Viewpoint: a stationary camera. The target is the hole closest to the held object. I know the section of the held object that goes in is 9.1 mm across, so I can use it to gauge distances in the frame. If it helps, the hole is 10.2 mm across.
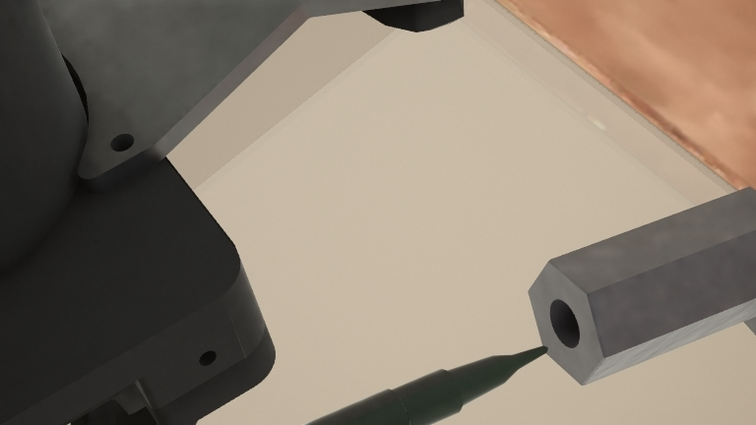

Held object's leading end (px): x=549, y=347
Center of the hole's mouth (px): x=564, y=323
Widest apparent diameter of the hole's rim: 52 px
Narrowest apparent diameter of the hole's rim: 25 px
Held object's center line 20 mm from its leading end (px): x=462, y=385
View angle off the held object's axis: 65°
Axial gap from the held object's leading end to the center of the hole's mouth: 7 mm
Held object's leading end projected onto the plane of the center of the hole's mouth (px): x=576, y=336
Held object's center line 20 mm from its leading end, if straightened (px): x=463, y=380
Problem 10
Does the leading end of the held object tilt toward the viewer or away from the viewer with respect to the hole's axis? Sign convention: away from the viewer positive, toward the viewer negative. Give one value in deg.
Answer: -3
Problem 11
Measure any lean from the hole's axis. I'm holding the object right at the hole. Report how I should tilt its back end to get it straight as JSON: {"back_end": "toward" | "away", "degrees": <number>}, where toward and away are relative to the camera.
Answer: {"back_end": "toward", "degrees": 3}
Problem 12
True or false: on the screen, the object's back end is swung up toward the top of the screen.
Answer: False
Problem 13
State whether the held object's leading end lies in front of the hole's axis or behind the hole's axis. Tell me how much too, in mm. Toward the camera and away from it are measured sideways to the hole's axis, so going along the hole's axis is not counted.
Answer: 3 mm in front
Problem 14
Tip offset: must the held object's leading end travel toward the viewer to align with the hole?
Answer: No
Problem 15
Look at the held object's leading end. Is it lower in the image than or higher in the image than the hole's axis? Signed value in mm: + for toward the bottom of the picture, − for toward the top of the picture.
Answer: +3
